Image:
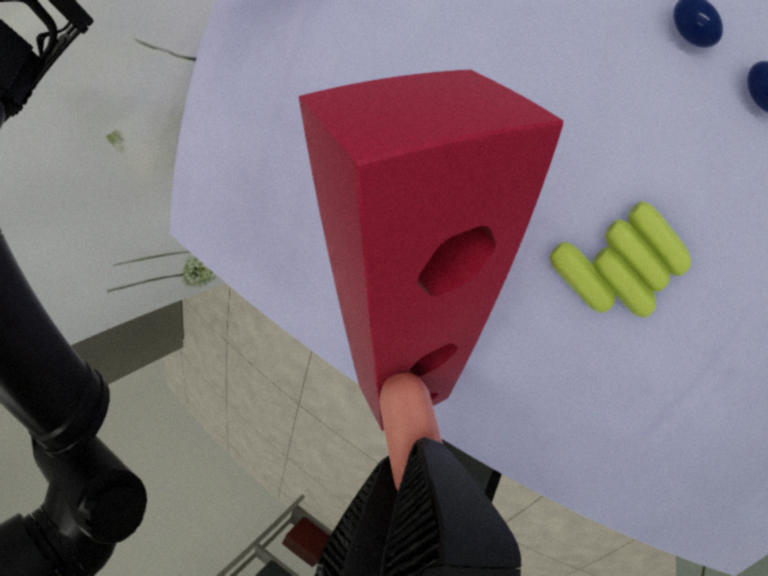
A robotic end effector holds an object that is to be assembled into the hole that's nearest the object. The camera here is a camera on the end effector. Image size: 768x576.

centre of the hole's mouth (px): [432, 361]
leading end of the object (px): [400, 379]
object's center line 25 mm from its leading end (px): [412, 434]
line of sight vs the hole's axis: 72.9°
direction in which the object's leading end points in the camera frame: [-0.17, -0.73, 0.66]
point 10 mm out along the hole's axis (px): [444, 379]
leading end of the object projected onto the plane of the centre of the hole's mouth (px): [398, 375]
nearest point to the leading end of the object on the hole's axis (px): [434, 364]
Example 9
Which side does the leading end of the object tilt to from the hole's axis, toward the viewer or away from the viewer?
away
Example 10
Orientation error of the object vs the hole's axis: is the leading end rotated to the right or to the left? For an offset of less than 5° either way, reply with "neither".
right
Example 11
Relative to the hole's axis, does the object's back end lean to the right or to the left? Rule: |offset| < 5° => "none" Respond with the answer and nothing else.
left
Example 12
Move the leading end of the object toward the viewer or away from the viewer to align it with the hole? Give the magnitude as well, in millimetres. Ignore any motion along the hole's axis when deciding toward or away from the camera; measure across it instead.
away, 7 mm
